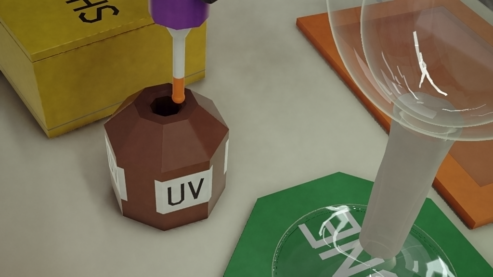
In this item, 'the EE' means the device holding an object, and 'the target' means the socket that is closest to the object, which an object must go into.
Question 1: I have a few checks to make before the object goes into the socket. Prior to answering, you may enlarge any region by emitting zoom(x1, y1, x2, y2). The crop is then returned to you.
zoom(130, 40, 250, 160)
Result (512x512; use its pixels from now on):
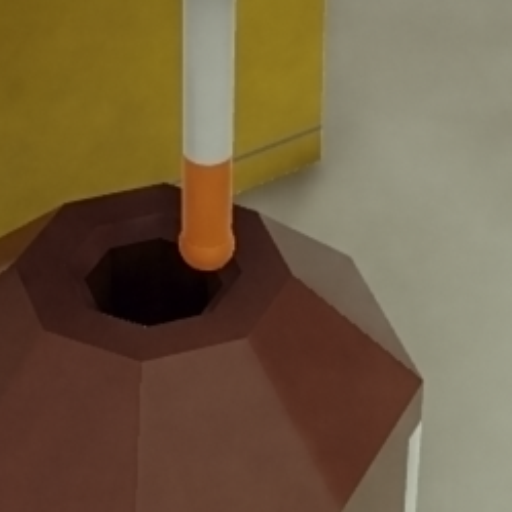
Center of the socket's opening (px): (153, 268)
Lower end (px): (206, 264)
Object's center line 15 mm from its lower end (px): (207, 120)
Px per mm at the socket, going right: 11.8
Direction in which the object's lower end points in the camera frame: [-0.09, 0.73, 0.67]
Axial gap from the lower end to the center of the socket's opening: 2.9 mm
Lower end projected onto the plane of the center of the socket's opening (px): (206, 290)
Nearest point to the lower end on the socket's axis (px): (152, 242)
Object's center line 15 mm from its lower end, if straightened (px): (204, 122)
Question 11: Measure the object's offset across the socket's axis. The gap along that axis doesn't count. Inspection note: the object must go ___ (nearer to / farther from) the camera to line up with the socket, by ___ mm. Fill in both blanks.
Farther from, 3.0 mm
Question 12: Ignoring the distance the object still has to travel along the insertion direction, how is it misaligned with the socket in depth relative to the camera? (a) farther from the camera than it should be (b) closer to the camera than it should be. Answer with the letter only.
b
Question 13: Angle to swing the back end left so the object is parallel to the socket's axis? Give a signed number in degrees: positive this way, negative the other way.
+1
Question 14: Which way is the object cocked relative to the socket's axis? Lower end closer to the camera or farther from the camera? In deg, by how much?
1° closer
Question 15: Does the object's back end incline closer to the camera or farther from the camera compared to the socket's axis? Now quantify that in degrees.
1° farther
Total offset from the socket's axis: 5.4 mm
